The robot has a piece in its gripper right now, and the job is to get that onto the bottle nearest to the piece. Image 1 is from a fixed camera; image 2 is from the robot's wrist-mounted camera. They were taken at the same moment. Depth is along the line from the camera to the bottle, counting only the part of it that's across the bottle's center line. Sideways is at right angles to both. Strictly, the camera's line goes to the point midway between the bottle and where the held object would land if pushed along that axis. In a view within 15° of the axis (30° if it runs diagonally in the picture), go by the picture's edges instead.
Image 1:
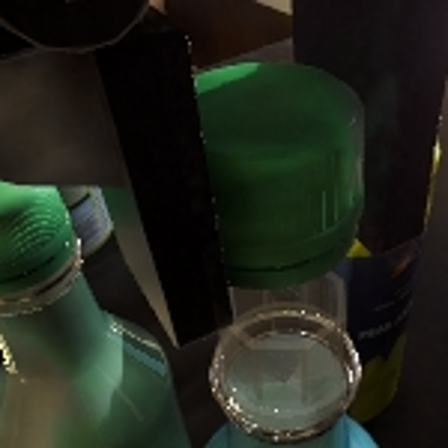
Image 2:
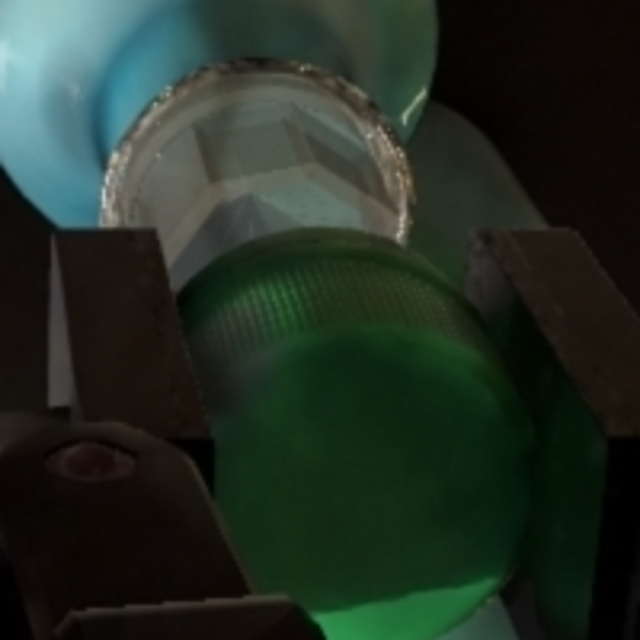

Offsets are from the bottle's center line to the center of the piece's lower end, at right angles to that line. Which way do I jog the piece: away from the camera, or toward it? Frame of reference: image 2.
toward
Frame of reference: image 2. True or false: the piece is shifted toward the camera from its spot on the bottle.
False
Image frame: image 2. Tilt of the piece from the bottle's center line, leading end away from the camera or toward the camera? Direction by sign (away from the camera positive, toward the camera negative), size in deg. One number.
-1
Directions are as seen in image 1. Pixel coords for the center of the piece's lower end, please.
(268, 226)
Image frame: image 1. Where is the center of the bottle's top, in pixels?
(281, 298)
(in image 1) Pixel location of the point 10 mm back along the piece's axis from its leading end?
(263, 167)
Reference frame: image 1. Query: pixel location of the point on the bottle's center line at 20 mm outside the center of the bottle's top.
(276, 193)
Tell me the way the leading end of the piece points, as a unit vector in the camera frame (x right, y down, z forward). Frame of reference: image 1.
[0.04, 0.74, 0.67]
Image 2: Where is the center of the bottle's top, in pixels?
(283, 289)
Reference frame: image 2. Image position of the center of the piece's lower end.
(309, 385)
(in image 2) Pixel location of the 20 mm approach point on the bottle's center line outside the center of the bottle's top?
(321, 397)
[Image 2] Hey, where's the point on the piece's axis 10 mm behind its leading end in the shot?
(332, 445)
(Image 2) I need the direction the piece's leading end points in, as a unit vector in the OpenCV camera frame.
[0.01, -0.41, 0.91]
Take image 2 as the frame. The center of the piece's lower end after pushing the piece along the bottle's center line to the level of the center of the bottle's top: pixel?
(285, 316)
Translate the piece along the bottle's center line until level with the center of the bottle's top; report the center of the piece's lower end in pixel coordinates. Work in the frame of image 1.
(272, 290)
